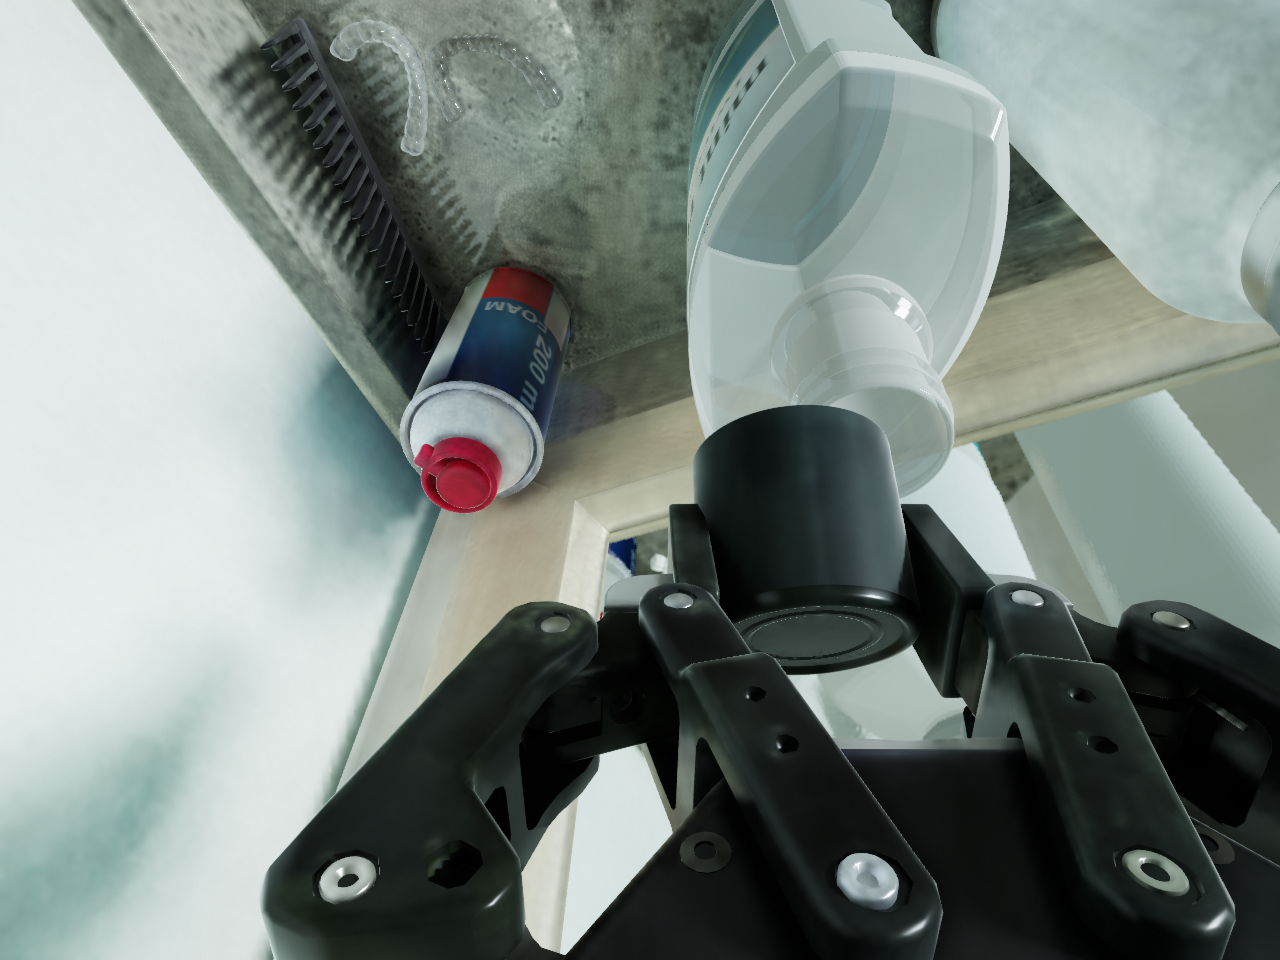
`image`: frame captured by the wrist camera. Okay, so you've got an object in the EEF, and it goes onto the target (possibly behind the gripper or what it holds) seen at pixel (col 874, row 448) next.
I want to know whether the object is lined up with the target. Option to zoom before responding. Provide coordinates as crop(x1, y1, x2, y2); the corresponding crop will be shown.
crop(540, 210, 1060, 730)
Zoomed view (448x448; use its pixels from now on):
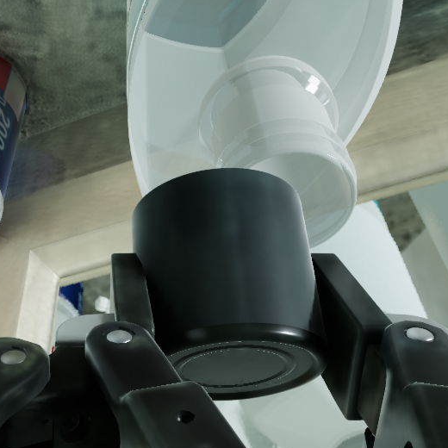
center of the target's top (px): (288, 205)
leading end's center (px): (214, 216)
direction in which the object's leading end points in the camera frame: [0.00, -0.85, 0.52]
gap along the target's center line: 0.8 cm
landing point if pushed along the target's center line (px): (211, 196)
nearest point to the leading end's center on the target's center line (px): (293, 225)
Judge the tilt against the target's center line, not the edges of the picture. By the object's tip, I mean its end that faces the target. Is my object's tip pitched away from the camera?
No.
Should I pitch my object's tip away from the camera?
Yes.
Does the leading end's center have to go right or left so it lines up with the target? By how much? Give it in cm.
right, 1.8 cm
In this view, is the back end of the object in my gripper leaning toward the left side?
Yes
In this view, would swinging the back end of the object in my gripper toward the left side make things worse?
Yes
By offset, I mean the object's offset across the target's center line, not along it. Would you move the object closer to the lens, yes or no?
No
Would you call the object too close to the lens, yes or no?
Yes
